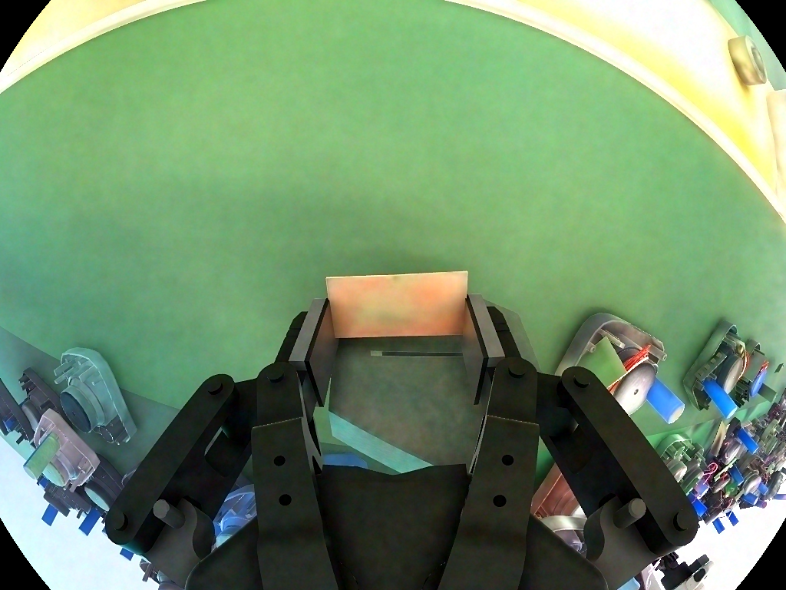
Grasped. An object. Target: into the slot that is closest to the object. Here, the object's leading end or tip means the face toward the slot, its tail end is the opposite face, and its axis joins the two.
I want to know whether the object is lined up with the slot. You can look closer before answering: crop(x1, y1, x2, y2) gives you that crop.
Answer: crop(110, 60, 510, 460)
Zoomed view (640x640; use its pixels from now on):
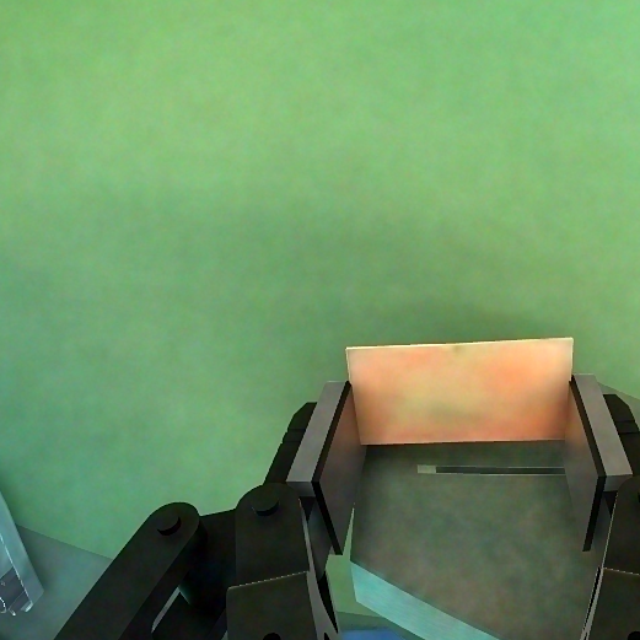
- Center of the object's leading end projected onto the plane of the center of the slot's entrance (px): (456, 471)
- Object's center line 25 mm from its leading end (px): (453, 346)
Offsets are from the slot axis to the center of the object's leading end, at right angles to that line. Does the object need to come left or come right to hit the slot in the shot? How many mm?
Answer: Right, 19.8 mm
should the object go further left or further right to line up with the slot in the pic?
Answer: further right
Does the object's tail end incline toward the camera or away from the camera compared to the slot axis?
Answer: Away
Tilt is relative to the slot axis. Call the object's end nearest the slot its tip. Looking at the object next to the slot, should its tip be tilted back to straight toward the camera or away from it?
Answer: Its tip should be tilted back away from the camera.
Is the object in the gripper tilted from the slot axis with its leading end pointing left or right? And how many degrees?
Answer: Right, 15°
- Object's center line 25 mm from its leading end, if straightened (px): (475, 365)
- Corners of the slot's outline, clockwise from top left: (435, 465), (621, 467), (623, 473), (435, 473)
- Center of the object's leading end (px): (461, 442)
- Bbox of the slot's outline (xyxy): [435, 465, 623, 473]
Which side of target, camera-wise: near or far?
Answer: Near.
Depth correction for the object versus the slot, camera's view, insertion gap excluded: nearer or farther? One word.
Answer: farther
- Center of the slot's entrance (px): (533, 471)
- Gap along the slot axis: 11.7 mm
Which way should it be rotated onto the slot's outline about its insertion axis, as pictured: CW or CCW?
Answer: CCW
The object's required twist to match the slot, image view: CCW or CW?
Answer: CCW
